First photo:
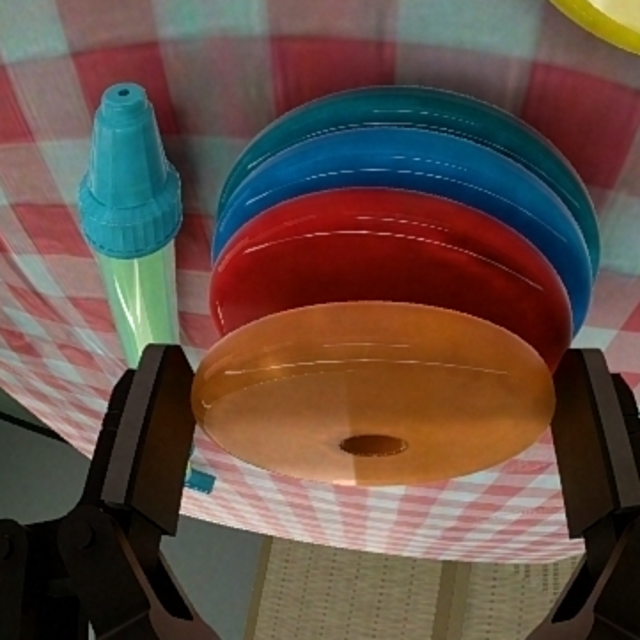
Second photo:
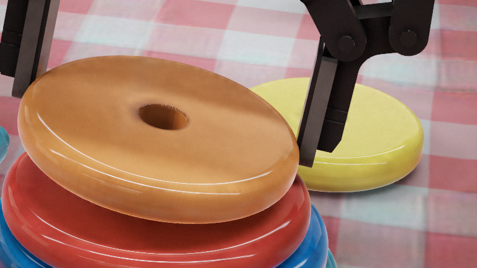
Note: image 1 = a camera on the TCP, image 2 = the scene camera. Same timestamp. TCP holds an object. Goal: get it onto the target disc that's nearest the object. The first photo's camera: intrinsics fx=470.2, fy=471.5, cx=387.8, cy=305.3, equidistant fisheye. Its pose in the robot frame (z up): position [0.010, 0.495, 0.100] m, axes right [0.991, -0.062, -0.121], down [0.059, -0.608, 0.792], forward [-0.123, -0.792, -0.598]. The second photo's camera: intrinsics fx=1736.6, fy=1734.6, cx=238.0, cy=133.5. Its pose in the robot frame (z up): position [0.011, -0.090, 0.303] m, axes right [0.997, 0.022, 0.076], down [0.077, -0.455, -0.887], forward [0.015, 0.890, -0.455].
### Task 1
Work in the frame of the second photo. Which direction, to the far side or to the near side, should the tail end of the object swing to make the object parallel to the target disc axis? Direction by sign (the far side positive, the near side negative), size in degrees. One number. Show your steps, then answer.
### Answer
Leading end at [155, 152]
10 mm back along its center line: [161, 125]
If it were straight, that would be at [157, 124]
The difference has a component of 0.4 px to the near side
At about 1.46 px/mm, that's 0.4 / 1.46 = 0.3 mm
Its tail end leans asin(0.3 / 10) = 2° that way, so its leading end points to the far side
Answer: 2

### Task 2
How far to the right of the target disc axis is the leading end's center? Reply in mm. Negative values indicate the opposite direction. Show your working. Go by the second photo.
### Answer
Leading end at [155, 152], target disc at [158, 181]
Gap along the axis ≈ 10.9 mm
Pushed straight on, it lands at [154, 183]
Its miss has a component of 4.2 px left
Scale that way ≈ 3.18 px/mm
Offset = 4.2 / 3.18 = 1.3 mm
Answer: -1.3

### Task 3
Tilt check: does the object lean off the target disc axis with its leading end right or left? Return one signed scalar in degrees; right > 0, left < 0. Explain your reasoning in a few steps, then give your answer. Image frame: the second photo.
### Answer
Leading end at [155, 152]
10 mm back along its center line: [161, 125]
If it were straight, that would be at [157, 124]
The difference has a component of 4.2 px right
At about 3.24 px/mm, that's 4.2 / 3.24 = 1.3 mm
Its tail end leans asin(1.3 / 10) = 7° that way, so its leading end points left
Answer: -7
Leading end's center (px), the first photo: [373, 398]
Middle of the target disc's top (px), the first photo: [383, 359]
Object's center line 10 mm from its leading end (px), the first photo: [373, 435]
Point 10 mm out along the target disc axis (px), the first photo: [378, 393]
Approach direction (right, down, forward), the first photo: [0.12, -0.79, 0.60]
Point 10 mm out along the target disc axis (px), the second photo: [160, 154]
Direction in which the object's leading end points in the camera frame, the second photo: [-0.20, 0.86, 0.47]
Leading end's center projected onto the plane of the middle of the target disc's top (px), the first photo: [378, 360]

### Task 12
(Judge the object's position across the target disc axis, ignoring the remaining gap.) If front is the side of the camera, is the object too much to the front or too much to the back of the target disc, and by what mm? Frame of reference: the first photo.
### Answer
Too much to the back, 1.2 mm.

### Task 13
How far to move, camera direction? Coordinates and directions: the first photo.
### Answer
1.2 mm toward the camera.
